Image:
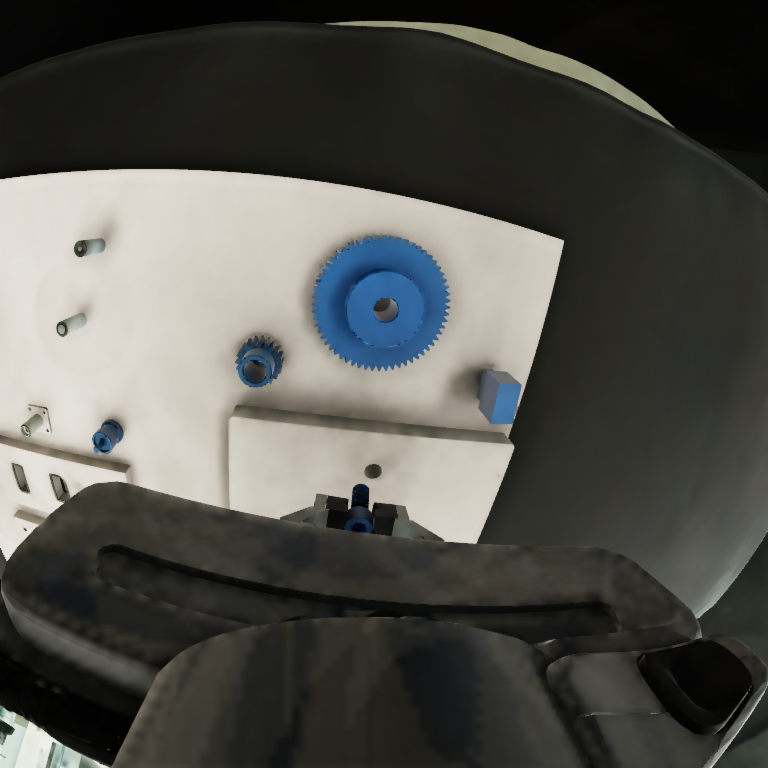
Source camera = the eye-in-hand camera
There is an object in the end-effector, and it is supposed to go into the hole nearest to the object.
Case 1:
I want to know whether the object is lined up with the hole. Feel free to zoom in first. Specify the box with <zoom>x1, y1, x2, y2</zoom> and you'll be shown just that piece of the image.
<zoom>310, 440, 420, 550</zoom>
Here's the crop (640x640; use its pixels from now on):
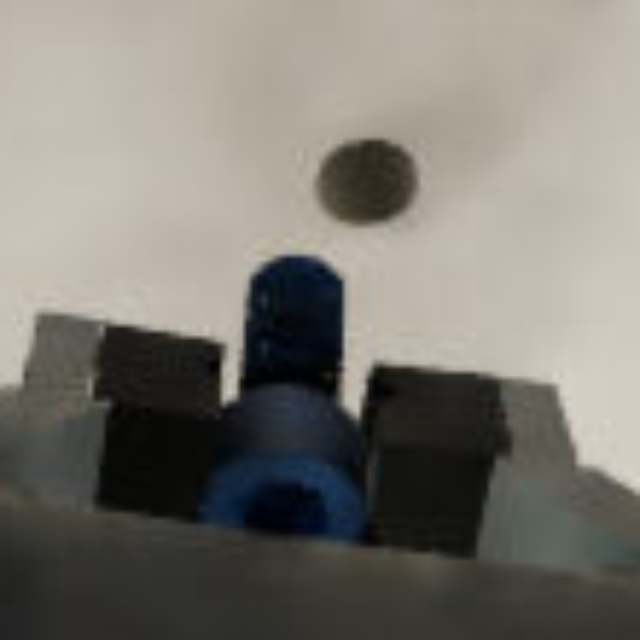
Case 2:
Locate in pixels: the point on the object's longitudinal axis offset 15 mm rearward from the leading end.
[287, 403]
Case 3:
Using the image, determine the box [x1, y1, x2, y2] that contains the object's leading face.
[247, 250, 345, 327]
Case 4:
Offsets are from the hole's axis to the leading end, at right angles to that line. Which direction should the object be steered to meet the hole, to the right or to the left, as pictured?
It should be steered to the right.
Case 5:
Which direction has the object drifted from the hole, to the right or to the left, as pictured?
It has drifted to the left.
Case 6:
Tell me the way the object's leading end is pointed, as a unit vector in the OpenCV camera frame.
[0.00, -0.37, 0.93]
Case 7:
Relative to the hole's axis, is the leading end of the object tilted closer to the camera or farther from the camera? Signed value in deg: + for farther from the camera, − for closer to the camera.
1
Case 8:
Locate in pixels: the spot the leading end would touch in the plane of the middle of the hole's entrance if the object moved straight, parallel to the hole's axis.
[283, 201]
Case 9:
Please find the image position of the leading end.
[296, 289]
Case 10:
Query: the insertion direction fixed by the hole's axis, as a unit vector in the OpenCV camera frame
[-0.13, -0.38, 0.92]
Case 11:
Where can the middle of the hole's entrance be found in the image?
[367, 183]
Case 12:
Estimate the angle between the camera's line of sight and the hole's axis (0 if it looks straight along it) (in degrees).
35
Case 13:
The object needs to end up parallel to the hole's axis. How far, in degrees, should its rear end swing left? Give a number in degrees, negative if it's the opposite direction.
-8
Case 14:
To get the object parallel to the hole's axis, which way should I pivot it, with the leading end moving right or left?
left
